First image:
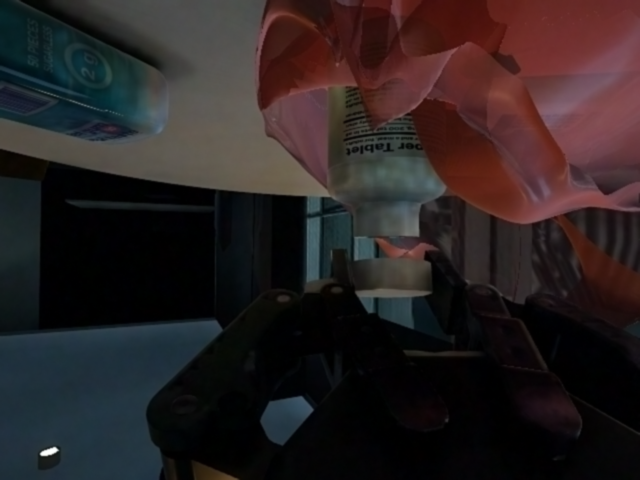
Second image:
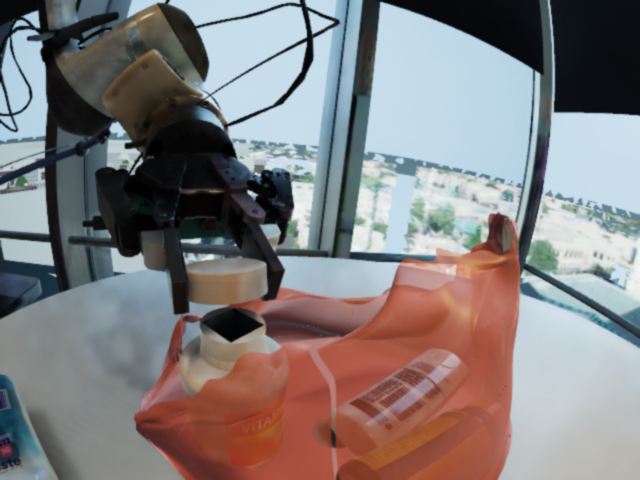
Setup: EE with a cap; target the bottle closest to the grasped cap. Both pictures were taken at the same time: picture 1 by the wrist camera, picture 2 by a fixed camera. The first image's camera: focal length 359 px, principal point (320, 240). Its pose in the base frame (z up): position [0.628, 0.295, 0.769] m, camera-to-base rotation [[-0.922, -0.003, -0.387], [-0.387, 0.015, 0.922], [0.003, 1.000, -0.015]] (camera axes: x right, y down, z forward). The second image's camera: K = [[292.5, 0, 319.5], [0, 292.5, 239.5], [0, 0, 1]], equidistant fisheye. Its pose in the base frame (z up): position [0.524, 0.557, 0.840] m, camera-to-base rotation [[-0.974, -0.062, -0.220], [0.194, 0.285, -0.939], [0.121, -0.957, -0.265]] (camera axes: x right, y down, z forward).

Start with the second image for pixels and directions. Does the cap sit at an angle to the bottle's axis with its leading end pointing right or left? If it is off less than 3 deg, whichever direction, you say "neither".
Right
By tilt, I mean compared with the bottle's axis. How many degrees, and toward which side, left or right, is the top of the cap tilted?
5 degrees, left
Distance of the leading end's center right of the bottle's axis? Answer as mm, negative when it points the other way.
-3.1
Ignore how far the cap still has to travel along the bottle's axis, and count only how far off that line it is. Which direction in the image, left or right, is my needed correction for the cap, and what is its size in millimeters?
Right, 3.1 mm
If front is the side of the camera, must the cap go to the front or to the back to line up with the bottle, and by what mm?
To the front, 6.3 mm.
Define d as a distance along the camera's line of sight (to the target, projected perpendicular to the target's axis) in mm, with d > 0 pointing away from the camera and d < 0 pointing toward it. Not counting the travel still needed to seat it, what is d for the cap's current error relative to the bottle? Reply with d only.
6.3
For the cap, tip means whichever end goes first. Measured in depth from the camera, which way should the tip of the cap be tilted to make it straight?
Away from the camera
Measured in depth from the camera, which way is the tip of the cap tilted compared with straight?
Toward the camera
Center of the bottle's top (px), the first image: (385, 237)
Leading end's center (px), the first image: (386, 265)
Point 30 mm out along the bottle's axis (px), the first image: (386, 300)
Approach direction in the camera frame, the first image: [0.00, -1.00, 0.01]
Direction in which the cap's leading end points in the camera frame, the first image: [0.01, -0.97, 0.23]
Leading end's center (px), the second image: (225, 292)
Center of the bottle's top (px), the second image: (232, 323)
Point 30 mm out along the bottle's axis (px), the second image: (232, 263)
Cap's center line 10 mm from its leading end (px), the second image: (223, 270)
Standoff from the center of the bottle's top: 13.3 mm
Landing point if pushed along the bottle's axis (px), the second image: (225, 316)
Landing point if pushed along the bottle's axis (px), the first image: (386, 236)
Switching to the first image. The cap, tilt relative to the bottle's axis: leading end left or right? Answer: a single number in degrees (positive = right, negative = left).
-1
